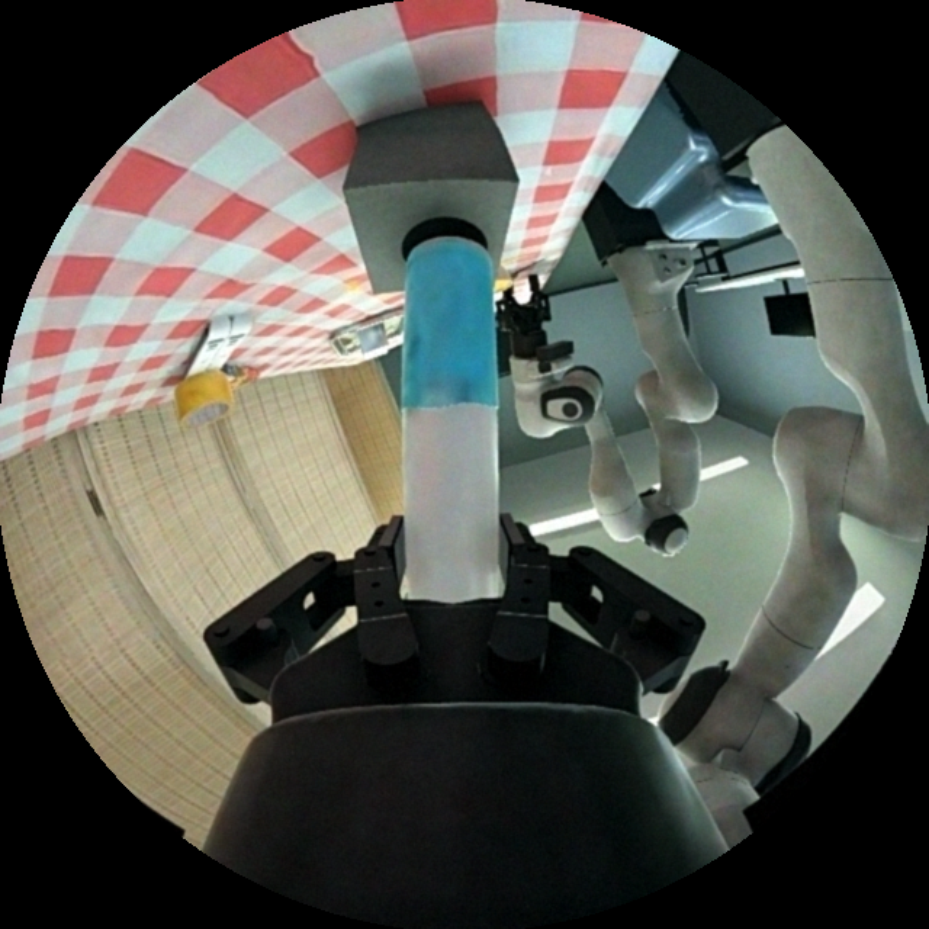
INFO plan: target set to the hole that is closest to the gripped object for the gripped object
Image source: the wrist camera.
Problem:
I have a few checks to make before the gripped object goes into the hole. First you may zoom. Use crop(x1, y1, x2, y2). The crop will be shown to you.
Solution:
crop(220, 190, 640, 610)
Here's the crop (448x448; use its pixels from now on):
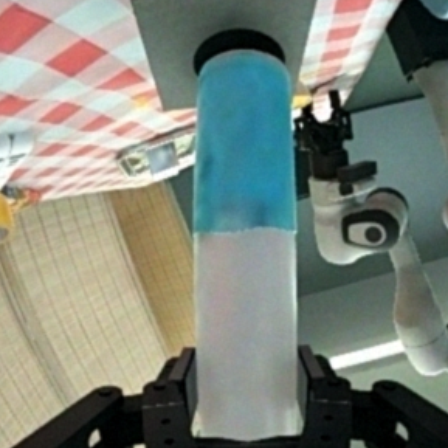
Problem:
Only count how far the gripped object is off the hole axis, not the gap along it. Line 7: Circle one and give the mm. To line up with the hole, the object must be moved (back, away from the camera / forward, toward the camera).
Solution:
Forward, toward the camera, 5.1 mm
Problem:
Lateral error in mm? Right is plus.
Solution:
2.1 mm
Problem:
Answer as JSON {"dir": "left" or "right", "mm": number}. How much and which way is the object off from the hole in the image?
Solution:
{"dir": "right", "mm": 2.1}
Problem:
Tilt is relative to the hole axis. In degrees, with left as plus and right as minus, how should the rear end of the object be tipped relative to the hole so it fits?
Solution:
-3°
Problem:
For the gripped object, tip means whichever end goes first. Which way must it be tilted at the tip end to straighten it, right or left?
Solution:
left
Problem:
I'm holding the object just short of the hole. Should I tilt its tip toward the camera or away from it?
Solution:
Away from the camera.
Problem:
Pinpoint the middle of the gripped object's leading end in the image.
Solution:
(244, 73)
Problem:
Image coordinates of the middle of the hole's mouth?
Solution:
(238, 62)
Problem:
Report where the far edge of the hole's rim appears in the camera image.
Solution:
(241, 90)
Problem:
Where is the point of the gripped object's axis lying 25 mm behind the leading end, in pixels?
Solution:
(243, 113)
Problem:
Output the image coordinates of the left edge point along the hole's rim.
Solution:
(192, 67)
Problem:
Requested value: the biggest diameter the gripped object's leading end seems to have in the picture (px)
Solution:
86
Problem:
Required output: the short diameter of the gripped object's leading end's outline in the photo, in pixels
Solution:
47
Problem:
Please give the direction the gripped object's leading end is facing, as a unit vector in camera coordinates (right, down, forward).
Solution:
[-0.02, -1.00, 0.00]
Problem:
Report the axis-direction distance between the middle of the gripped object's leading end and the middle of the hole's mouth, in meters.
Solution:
0.0035
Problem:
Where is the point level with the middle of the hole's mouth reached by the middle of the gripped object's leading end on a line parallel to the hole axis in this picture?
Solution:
(243, 68)
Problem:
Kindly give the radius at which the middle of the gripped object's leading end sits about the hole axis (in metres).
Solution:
0.0056
